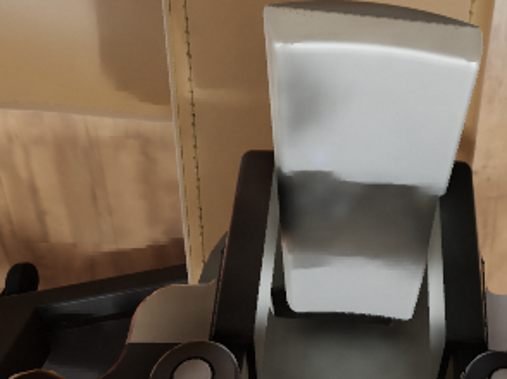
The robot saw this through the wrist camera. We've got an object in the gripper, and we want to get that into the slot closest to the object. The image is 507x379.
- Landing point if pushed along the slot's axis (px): (349, 314)
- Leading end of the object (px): (350, 301)
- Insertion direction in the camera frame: [-0.10, 0.56, 0.82]

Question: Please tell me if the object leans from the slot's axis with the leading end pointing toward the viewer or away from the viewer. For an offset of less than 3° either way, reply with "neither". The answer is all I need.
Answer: Toward

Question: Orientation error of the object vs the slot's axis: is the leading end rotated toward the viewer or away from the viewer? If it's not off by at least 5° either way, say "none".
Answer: none
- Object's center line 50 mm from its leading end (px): (361, 186)
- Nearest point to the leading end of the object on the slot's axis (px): (333, 286)

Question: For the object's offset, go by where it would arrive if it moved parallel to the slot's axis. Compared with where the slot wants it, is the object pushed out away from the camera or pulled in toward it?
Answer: Pulled in
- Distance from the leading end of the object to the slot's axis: 0.0058 m
